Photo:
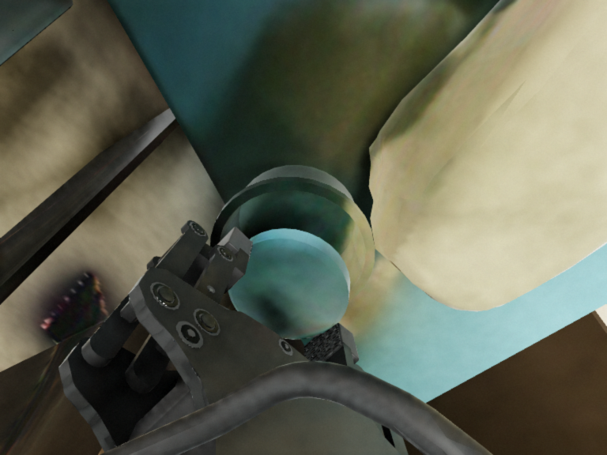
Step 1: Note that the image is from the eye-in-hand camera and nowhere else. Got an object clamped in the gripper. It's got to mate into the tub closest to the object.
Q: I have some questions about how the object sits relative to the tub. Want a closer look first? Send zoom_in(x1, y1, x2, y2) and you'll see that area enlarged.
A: zoom_in(140, 70, 470, 400)
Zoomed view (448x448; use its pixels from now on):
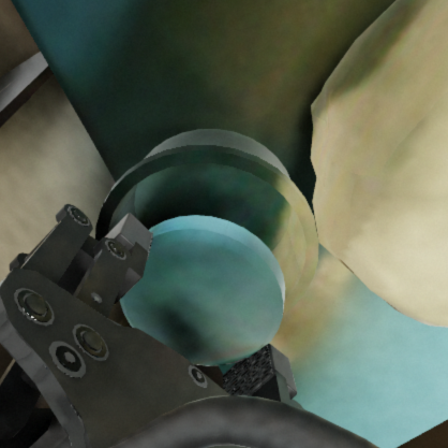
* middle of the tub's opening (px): (206, 252)
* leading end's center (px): (205, 282)
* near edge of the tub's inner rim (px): (217, 163)
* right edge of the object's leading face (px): (282, 297)
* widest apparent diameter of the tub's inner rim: 199 px
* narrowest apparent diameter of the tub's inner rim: 164 px
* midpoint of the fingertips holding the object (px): (189, 305)
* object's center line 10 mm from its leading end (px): (198, 304)
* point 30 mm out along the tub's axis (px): (197, 312)
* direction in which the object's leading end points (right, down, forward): [0.16, -0.48, 0.86]
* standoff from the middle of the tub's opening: 28 mm
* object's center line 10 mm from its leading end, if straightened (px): (202, 305)
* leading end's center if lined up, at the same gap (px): (198, 309)
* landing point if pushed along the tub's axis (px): (212, 226)

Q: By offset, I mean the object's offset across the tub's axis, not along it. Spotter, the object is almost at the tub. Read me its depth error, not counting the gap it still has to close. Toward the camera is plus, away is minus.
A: +10 mm
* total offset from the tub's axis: 10 mm
